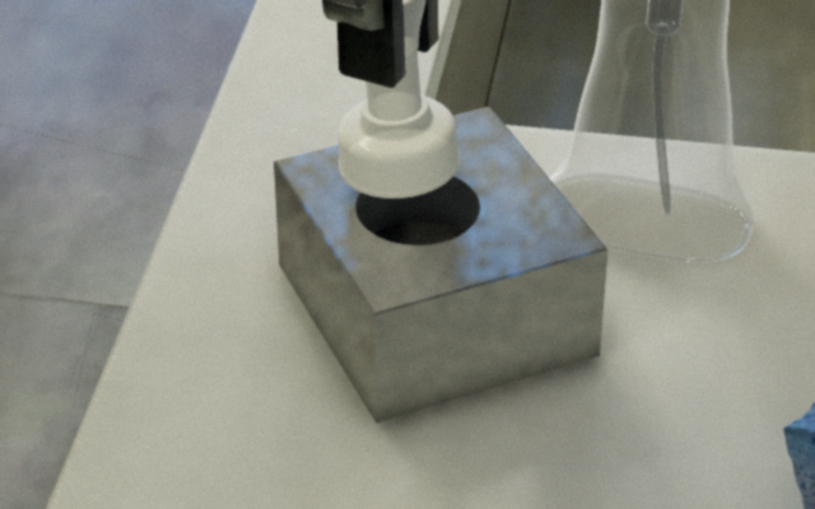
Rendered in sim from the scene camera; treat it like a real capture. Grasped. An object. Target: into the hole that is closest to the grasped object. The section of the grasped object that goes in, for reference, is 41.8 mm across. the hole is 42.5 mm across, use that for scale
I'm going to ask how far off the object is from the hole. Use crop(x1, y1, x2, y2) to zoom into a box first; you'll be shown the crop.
crop(280, 10, 600, 330)
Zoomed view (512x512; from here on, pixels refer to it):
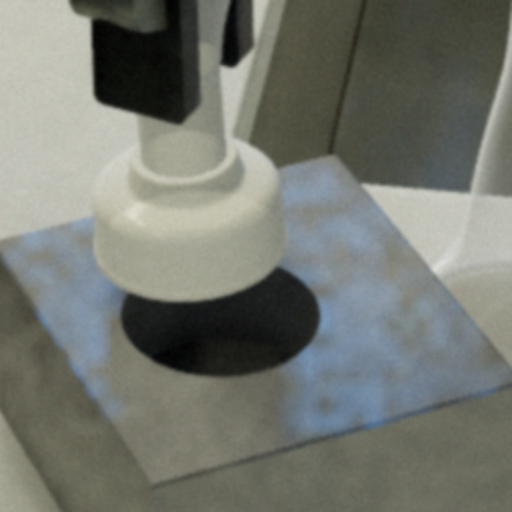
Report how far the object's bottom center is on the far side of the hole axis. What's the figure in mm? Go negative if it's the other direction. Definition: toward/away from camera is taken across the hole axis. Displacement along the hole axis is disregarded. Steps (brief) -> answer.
Bottom at x=191, y=245, hole at x=220, y=314
Gap along the axis ≈ 6.9 mm
Pushed straight in, it lands at x=191, y=270
Its miss has a component of 43.8 px farther from the camera
Scale that way ≈ 2.8 px/mm
Offset = 43.8 / 2.8 = 15.6 mm
So: 15.6
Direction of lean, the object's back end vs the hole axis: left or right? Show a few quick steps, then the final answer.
Bottom at x=191, y=245
20 mm back along its center line: x=184, y=168
If it were straight, that would be at x=190, y=169
The difference has a component of 6.6 px left
At about 4.72 px/mm, that's 6.6 / 4.72 = 1.4 mm
Its back end leans asin(1.4 / 20) = 4° that way, so its bottom points right
So: Left
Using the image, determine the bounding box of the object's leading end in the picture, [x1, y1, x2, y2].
[95, 190, 287, 302]
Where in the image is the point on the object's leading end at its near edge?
x=190, y=302
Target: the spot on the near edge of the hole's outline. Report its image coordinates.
x=221, y=376
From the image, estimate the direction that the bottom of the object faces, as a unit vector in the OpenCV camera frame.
[0.07, 0.79, 0.61]
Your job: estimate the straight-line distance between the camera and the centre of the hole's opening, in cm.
69.0 cm
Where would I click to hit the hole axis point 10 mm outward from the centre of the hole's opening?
x=220, y=277
